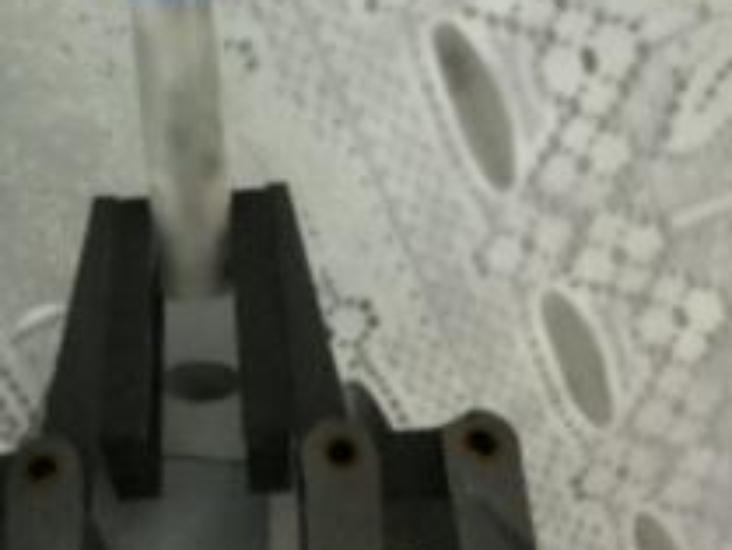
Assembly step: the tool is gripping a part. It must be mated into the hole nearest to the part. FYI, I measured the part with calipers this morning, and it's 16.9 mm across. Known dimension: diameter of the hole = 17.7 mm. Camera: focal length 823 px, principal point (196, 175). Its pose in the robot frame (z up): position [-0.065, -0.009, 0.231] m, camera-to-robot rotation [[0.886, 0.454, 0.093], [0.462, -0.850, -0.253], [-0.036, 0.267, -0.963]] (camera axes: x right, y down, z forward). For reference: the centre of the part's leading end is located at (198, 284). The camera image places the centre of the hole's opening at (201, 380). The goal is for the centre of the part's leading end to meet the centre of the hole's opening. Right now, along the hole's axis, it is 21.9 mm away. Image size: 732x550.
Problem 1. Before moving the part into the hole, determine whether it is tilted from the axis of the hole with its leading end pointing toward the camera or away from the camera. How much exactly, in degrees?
Away, 4 deg
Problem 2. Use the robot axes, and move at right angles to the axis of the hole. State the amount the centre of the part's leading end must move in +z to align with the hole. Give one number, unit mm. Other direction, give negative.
1.0
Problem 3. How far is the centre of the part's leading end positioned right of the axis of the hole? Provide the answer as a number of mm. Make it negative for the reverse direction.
-0.4
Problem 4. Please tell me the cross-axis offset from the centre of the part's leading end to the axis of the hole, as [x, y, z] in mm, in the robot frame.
[0.3, 0.2, 1.0]
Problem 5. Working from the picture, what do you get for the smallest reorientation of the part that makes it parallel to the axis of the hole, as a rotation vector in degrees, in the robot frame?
[-4, -2, -4]
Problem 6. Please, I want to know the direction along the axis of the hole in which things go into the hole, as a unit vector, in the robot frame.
[0.47, -0.88, 0.00]
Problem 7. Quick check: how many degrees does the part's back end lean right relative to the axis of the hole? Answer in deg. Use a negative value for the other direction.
-4
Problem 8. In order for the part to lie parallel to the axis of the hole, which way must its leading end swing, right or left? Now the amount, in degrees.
Left, 4 deg
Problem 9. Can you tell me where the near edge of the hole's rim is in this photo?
(201, 402)
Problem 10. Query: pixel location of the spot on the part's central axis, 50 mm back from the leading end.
(175, 49)
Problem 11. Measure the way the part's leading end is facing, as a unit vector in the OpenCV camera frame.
[0.09, 0.94, 0.33]
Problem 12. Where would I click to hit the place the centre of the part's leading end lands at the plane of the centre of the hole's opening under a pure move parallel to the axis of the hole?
(200, 378)
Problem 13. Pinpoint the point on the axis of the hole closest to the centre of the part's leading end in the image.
(200, 286)
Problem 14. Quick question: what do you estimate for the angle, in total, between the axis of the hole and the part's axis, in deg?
6 deg
